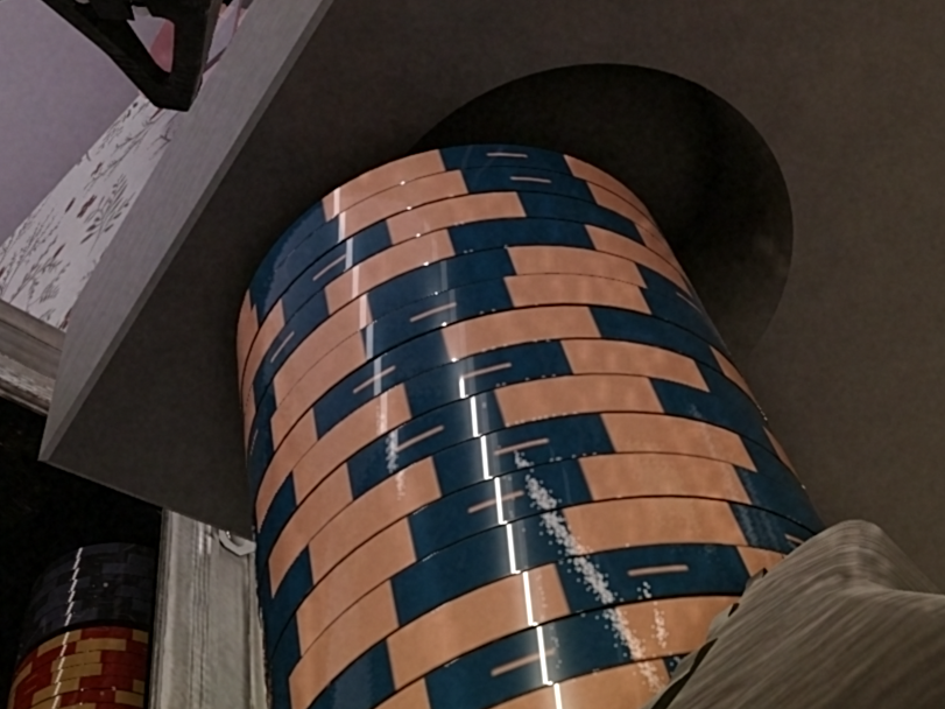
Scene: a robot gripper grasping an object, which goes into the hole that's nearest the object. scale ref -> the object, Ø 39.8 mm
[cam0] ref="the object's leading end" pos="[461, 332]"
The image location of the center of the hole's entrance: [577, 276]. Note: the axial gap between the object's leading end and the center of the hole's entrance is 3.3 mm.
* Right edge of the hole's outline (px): [789, 196]
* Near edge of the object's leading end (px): [387, 162]
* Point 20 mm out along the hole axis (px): [638, 405]
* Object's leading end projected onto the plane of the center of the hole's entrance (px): [455, 313]

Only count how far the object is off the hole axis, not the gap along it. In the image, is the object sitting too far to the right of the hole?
No

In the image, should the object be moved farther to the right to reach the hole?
Yes

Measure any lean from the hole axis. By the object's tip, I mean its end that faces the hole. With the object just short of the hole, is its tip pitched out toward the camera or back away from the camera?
Out toward the camera

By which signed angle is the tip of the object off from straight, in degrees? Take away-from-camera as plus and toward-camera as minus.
-8°
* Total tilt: 8 deg
